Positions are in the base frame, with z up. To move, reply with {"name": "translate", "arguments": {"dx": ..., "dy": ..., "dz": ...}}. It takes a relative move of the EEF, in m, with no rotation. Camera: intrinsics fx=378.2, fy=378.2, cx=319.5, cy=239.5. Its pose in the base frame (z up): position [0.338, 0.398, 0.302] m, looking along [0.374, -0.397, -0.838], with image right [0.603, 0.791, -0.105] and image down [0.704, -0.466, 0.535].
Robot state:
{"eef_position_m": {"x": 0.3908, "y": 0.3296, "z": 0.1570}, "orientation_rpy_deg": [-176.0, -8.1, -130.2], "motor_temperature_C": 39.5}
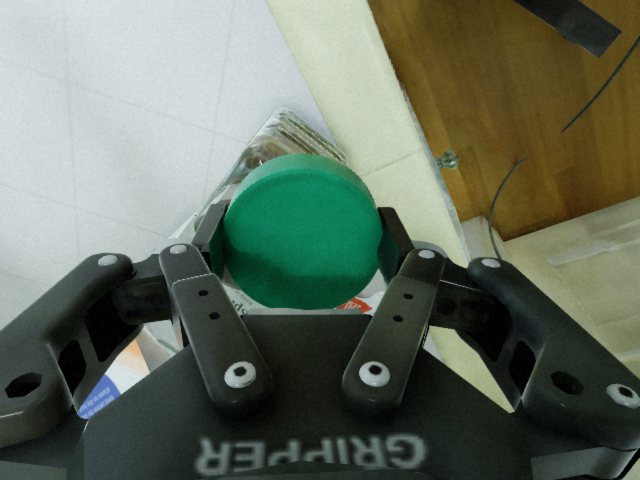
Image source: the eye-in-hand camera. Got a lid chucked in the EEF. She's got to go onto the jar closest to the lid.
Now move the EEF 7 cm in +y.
{"name": "translate", "arguments": {"dx": 0.0000, "dy": 0.0700, "dz": 0.0000}}
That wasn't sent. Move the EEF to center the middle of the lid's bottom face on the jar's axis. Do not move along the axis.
{"name": "translate", "arguments": {"dx": -0.0003, "dy": -0.0349, "dz": 0.0000}}
